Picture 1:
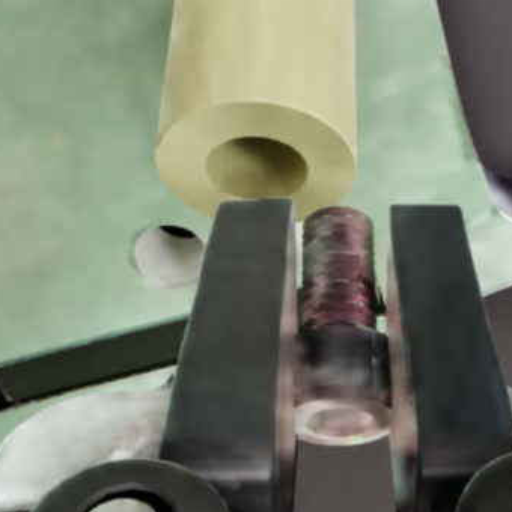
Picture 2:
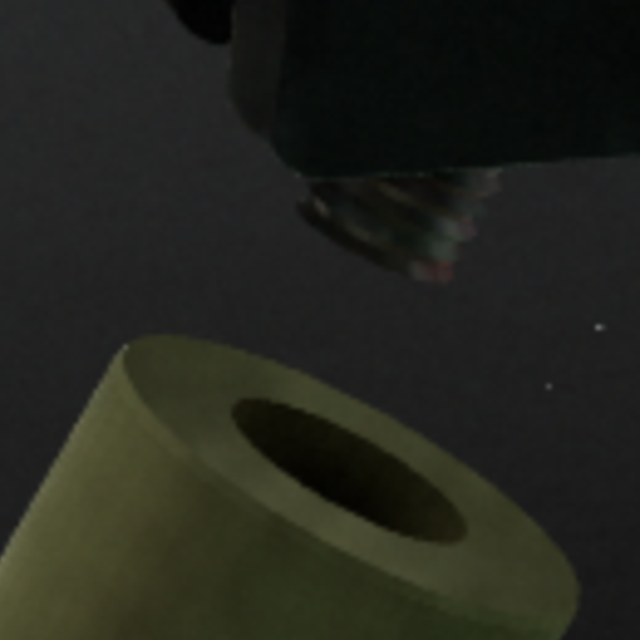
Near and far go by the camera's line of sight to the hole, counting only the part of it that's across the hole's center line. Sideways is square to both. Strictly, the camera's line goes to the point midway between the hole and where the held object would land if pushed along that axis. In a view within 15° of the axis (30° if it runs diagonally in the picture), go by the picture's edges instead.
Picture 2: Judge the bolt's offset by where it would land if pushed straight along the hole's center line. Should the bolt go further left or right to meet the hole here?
right

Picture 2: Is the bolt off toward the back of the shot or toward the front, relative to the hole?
Toward the back

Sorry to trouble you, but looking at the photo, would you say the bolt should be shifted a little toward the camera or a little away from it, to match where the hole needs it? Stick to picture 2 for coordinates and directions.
toward

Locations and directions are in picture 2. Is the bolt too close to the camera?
No.
